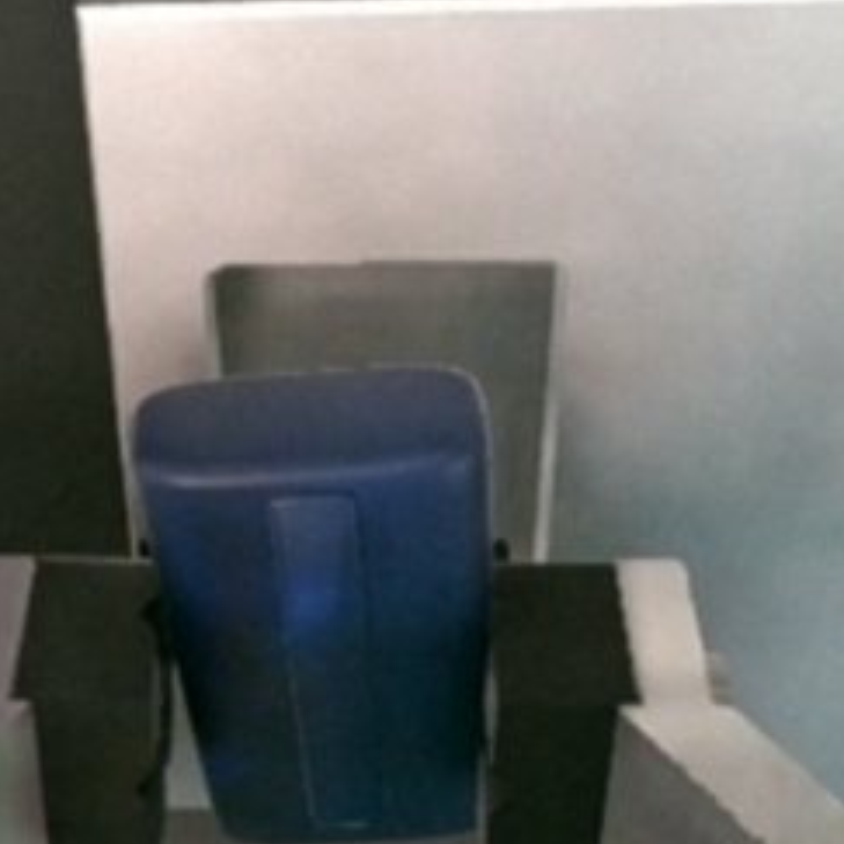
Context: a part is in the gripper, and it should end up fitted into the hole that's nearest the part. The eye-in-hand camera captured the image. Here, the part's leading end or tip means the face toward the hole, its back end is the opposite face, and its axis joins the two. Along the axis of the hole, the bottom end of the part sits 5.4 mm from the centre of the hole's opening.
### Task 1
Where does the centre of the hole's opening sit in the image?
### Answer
(385, 479)

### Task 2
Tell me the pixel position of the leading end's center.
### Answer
(327, 562)

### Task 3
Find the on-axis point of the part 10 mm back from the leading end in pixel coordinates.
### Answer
(326, 650)

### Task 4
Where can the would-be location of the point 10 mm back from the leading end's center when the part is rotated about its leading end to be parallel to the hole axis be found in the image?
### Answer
(326, 650)

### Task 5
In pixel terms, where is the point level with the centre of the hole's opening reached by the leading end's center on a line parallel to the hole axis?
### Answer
(328, 519)

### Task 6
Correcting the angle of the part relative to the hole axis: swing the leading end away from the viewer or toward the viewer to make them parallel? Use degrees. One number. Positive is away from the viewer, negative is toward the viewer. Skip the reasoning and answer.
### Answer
0

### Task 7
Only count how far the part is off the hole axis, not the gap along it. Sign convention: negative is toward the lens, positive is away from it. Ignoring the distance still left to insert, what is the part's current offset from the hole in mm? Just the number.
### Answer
4.0

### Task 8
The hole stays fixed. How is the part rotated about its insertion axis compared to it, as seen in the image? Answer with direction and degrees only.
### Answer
counterclockwise 4 degrees

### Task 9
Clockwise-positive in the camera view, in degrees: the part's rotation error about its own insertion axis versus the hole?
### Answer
-4°

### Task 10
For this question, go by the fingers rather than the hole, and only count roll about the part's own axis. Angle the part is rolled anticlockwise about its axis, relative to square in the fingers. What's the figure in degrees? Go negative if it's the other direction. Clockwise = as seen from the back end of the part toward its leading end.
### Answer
6

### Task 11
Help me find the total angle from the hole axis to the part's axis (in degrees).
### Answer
0
